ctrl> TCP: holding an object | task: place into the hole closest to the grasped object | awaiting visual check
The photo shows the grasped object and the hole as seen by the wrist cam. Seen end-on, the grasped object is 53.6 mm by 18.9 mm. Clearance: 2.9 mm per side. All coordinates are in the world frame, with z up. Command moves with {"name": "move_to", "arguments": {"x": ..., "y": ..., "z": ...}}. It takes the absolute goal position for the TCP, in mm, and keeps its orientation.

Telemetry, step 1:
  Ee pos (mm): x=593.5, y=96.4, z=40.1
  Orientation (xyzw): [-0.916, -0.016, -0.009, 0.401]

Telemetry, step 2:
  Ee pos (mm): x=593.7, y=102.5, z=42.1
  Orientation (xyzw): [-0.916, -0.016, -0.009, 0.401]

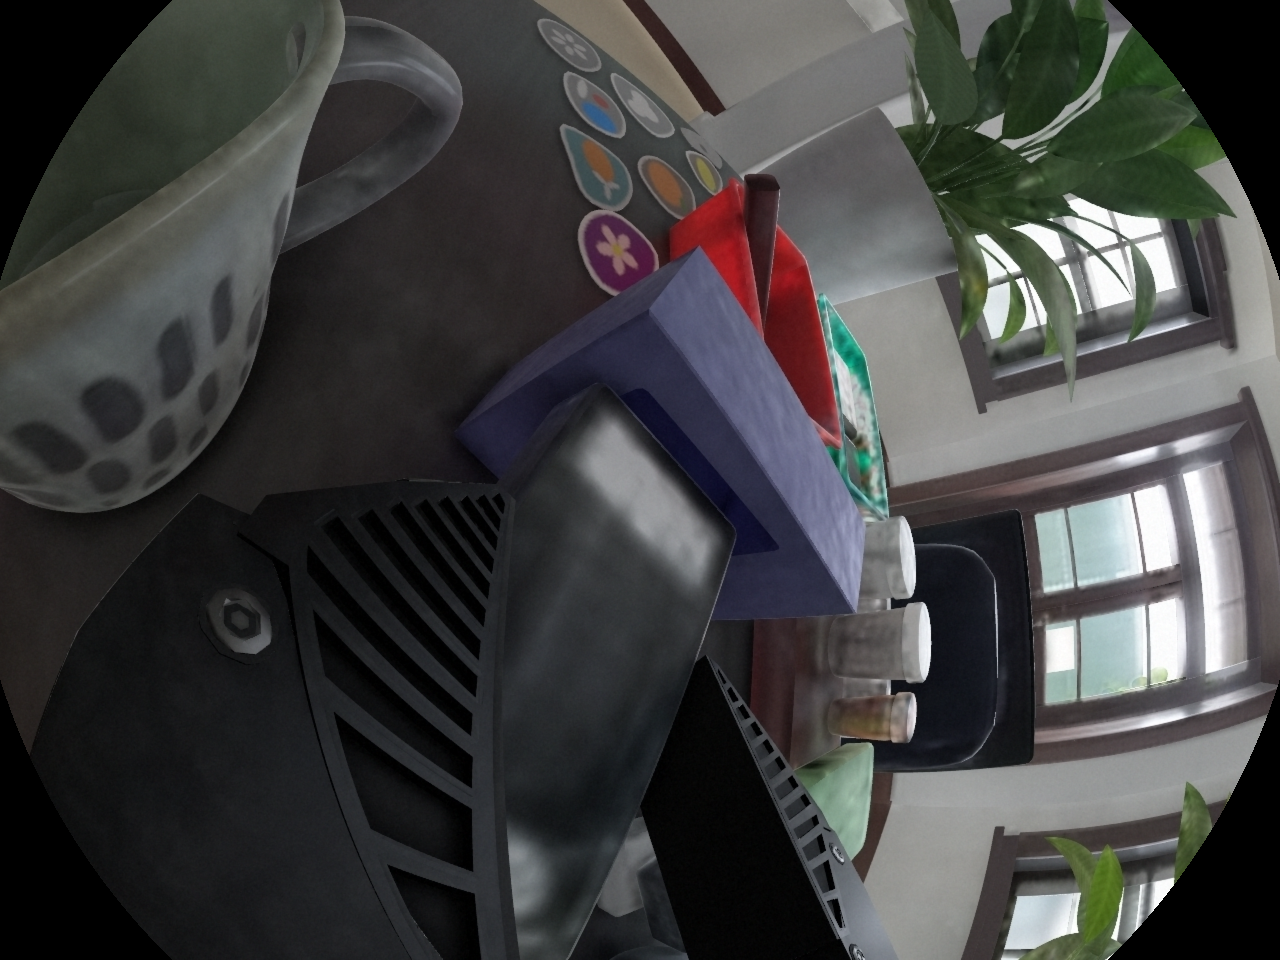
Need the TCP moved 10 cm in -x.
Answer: {"name": "move_to", "arguments": {"x": 493.7, "y": 102.5, "z": 42.1}}
